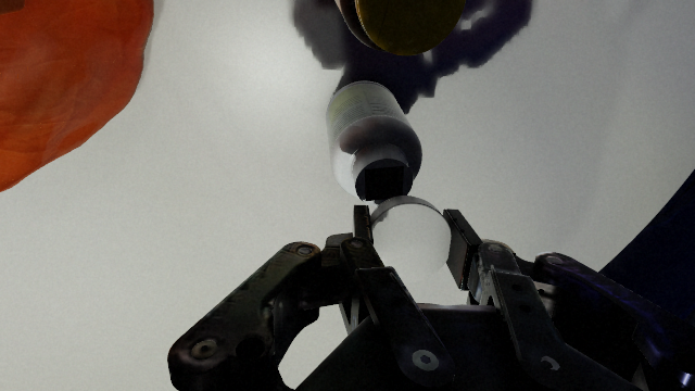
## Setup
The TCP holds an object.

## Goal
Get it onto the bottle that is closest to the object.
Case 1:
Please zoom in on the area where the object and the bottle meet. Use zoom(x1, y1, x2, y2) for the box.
zoom(310, 100, 490, 280)
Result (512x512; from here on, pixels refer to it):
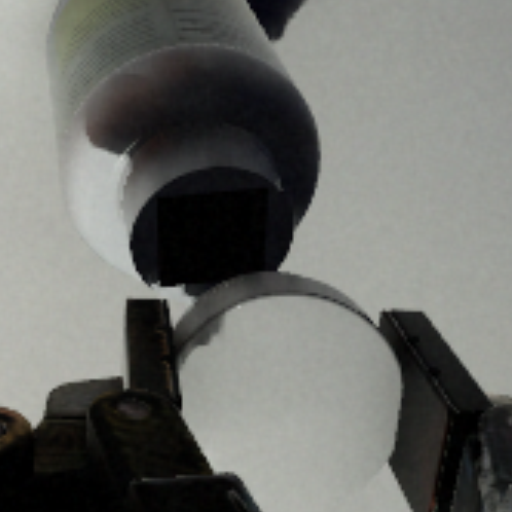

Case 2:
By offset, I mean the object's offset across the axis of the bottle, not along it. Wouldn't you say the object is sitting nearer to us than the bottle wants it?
No

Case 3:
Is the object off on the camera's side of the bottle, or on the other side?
the other side

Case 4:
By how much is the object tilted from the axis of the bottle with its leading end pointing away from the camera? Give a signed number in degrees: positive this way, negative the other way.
21
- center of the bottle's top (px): (212, 239)
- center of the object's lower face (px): (266, 370)
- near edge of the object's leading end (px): (233, 277)
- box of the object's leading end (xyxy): [162, 271, 369, 464]
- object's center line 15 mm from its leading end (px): (281, 405)
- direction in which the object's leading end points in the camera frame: [0.00, -0.27, 0.96]
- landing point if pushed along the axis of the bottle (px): (234, 277)
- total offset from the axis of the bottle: 10.7 mm
